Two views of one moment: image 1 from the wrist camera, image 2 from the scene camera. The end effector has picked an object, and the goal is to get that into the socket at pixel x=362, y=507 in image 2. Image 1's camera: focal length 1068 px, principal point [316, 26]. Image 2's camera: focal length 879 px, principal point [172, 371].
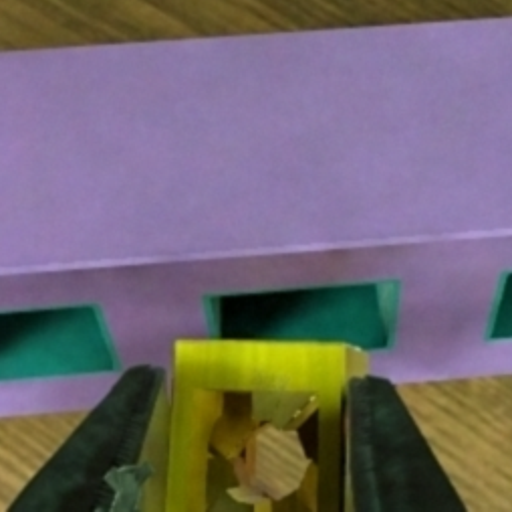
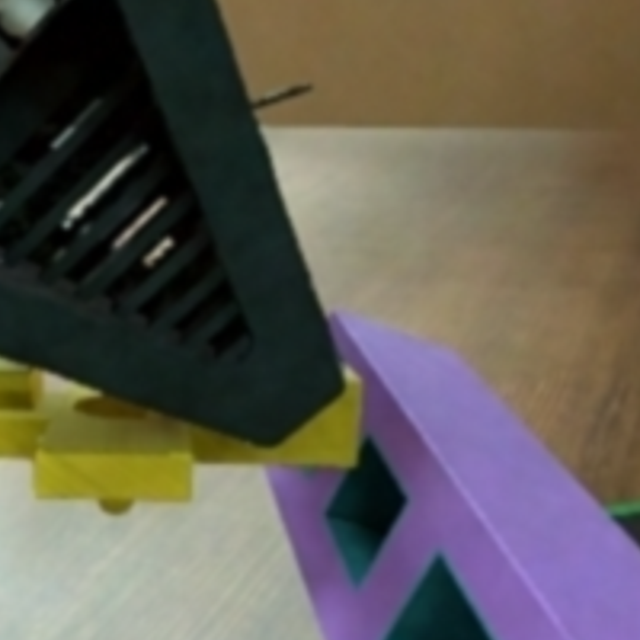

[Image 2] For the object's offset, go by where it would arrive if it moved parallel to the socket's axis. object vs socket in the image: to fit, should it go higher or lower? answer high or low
low

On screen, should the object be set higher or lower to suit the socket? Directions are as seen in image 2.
lower

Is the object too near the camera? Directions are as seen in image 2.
Yes

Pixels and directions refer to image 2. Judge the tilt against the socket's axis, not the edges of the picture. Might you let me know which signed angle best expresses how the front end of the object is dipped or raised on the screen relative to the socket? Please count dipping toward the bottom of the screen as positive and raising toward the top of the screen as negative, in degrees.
-16.0°

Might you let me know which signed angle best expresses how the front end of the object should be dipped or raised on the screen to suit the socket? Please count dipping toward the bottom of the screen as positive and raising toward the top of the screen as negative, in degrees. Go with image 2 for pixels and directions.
+16.0°

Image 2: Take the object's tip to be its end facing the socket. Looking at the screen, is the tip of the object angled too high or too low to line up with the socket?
Too high

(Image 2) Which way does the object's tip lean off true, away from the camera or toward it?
Toward

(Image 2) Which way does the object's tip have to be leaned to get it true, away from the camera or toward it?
Away
